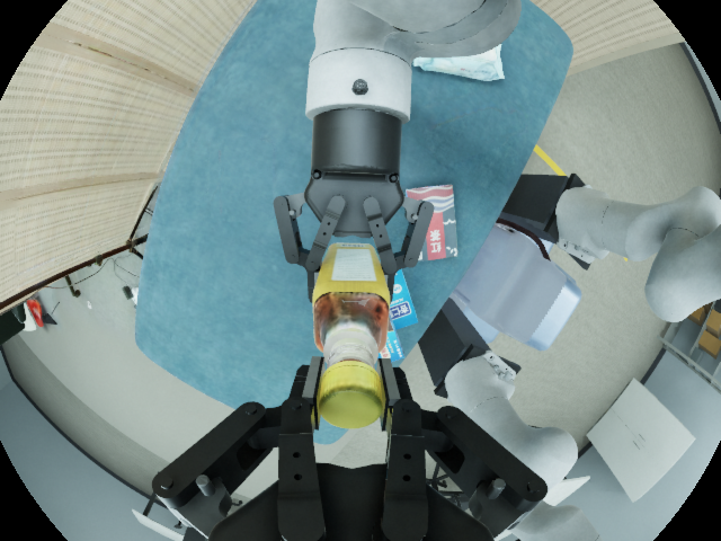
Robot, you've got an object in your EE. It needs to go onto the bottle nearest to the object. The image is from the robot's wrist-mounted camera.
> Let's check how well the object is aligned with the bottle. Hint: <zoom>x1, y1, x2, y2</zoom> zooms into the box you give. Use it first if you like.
<zoom>280, 320, 400, 440</zoom>
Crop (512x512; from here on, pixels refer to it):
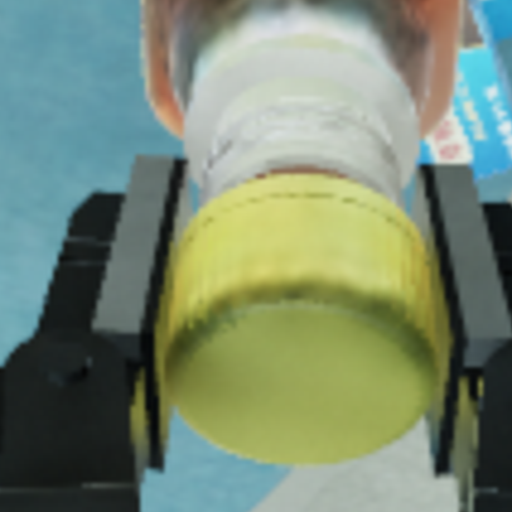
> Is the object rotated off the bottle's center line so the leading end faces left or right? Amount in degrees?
0.0°
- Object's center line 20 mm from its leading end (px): [301, 385]
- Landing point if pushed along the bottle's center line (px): [301, 232]
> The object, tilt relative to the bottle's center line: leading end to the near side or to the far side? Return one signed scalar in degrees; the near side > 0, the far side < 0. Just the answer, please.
2.0
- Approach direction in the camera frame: [-0.03, -0.31, 0.95]
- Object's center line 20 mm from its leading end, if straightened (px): [301, 381]
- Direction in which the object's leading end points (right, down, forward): [-0.03, -0.35, 0.94]
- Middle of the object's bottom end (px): [301, 265]
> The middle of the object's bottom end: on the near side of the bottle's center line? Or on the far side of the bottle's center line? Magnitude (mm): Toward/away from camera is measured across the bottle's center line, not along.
0.0 mm
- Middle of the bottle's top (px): [301, 231]
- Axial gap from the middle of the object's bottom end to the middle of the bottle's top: 6.5 mm
